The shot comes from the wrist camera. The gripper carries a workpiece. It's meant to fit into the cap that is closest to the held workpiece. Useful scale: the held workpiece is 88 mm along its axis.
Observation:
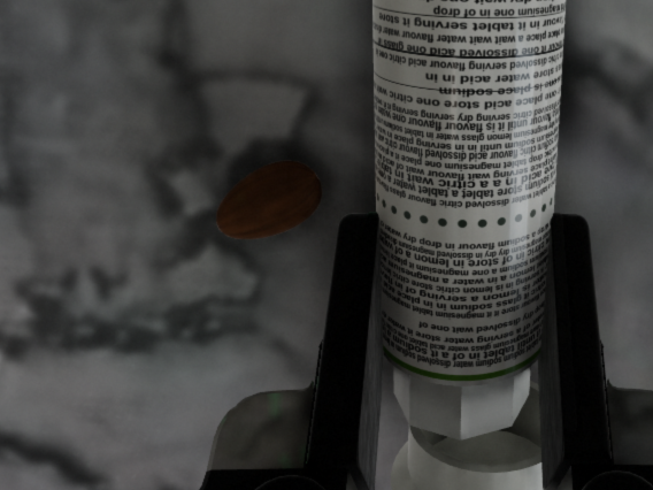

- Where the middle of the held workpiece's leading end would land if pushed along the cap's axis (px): (461, 417)
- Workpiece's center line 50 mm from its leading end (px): (467, 121)
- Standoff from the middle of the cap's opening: 4.7 mm

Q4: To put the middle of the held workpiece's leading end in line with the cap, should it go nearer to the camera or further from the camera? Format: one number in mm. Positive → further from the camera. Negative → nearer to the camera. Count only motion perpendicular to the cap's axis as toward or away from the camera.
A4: 0.3
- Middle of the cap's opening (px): (489, 417)
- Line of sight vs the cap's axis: 55 degrees
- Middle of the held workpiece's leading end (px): (461, 393)
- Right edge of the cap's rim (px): (560, 418)
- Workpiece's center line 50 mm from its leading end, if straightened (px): (468, 117)

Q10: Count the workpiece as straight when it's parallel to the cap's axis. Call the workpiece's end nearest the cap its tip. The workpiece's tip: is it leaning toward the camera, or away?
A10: away

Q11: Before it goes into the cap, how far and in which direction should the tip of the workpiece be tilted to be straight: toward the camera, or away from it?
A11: 3° toward the camera
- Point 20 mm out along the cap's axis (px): (493, 314)
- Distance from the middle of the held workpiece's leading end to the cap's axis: 5.1 mm
